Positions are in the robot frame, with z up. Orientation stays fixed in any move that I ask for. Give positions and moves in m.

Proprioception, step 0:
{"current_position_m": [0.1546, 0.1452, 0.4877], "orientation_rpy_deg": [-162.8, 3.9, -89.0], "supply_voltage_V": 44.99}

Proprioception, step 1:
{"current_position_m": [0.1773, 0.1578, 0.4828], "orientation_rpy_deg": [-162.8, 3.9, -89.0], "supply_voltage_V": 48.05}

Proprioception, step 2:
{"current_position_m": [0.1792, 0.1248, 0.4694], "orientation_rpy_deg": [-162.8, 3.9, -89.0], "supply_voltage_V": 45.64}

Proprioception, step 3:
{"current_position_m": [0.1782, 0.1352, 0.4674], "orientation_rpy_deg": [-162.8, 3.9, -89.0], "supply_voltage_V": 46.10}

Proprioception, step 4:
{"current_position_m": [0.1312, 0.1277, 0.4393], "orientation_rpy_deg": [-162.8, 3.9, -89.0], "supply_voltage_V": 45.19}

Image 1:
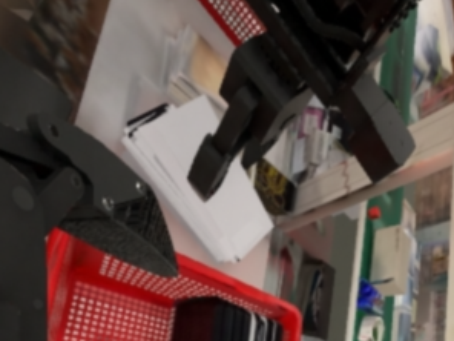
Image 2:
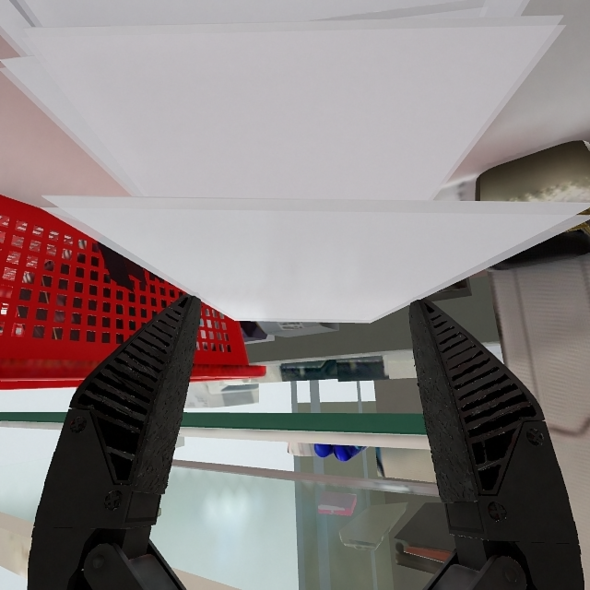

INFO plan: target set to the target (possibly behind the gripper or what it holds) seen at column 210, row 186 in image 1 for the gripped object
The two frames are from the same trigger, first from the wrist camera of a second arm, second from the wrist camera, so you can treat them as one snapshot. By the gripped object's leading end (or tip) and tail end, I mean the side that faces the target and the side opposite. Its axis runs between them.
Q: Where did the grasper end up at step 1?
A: [0.1773, 0.1578, 0.4828]
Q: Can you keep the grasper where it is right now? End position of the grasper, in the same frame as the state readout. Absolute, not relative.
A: [0.1312, 0.1277, 0.4393]
